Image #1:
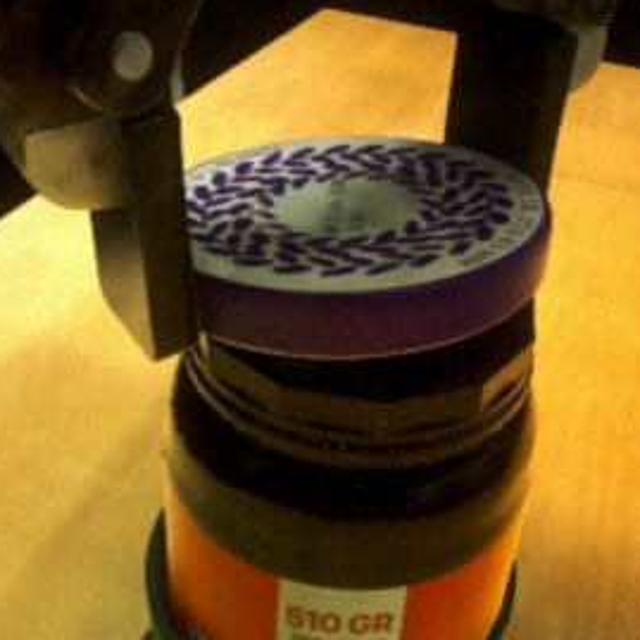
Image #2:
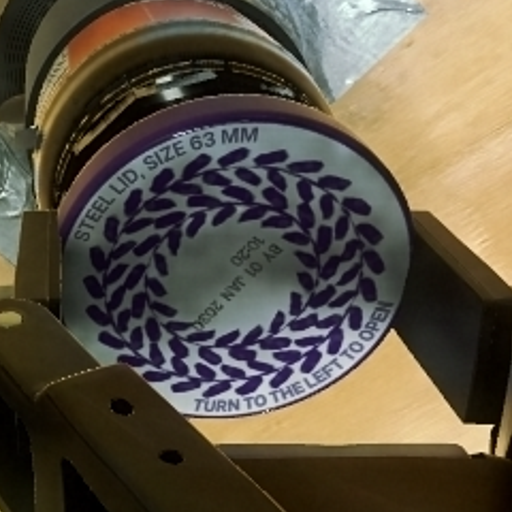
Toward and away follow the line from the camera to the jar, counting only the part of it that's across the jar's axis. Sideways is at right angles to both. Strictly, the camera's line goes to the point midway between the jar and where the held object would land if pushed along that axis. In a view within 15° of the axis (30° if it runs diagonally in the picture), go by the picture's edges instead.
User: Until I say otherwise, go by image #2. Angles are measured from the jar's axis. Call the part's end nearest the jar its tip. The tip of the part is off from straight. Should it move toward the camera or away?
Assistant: away

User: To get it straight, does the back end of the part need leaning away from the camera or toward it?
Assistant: Toward the camera

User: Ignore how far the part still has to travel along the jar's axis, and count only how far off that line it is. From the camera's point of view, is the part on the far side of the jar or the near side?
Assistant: The far side

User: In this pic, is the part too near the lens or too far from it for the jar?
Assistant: Too far

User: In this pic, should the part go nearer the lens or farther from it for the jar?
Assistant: Nearer
